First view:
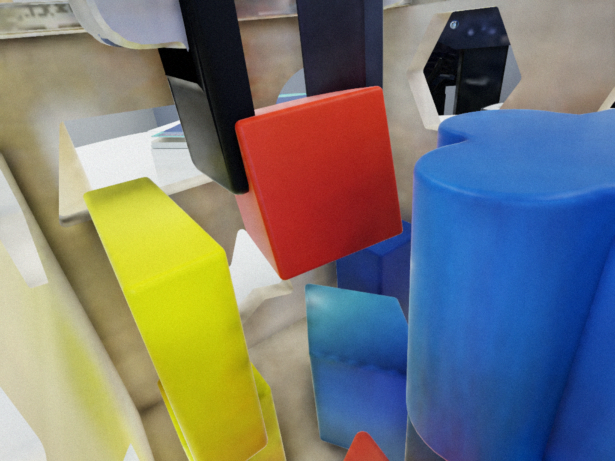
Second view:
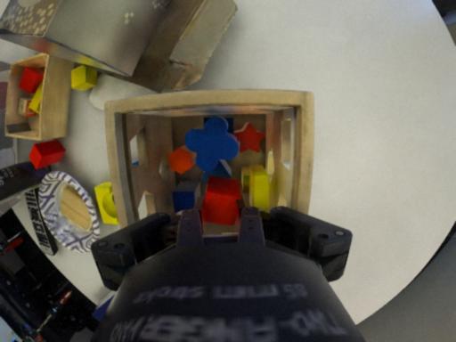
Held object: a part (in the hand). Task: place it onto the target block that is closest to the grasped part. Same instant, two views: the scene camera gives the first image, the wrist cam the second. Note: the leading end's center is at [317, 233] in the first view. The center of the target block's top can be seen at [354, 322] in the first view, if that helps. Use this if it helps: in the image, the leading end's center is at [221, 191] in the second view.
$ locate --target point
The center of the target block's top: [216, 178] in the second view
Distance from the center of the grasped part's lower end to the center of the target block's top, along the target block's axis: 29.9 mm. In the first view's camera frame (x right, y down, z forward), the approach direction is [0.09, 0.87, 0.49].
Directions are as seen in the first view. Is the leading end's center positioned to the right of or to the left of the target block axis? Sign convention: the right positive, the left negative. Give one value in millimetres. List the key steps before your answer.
Leading end at [317, 233], target block at [354, 322]
Gap along the axis ≈ 29.9 mm
Pushed straight on, it lands at [325, 323]
Its miss has a component of 28.7 px to the left
Scale that way ≈ 3.5 px/mm
Offset = 28.7 / 3.5 = 8.2 mm
Answer: -8.2
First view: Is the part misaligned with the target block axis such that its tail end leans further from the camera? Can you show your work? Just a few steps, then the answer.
Leading end at [317, 233]
30 mm back along its center line: [290, 108]
If it were straight, that would be at [306, 107]
The difference has a component of 1.6 px further from the camera
At about 0.95 px/mm, that's 1.6 / 0.95 = 1.7 mm
Its tail end leans asin(1.7 / 30) = 3° that way, so its leading end points nearer to the camera
Answer: Yes
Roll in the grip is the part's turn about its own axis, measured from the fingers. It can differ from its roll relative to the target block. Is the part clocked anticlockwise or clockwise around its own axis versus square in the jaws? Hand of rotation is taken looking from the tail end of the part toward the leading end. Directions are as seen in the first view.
Clockwise
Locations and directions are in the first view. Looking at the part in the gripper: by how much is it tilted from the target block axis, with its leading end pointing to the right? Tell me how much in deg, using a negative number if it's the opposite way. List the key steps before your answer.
Leading end at [317, 233]
30 mm back along its center line: [290, 108]
If it were straight, that would be at [306, 107]
The difference has a component of 16.8 px to the left
At about 4.8 px/mm, that's 16.8 / 4.8 = 3.5 mm
Its tail end leans asin(3.5 / 30) = 7° that way, so its leading end points to the right
Answer: 7
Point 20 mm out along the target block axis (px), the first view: [352, 264]
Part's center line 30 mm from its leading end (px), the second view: [221, 207]
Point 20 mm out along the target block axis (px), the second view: [215, 183]
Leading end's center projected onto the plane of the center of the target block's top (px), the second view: [222, 182]
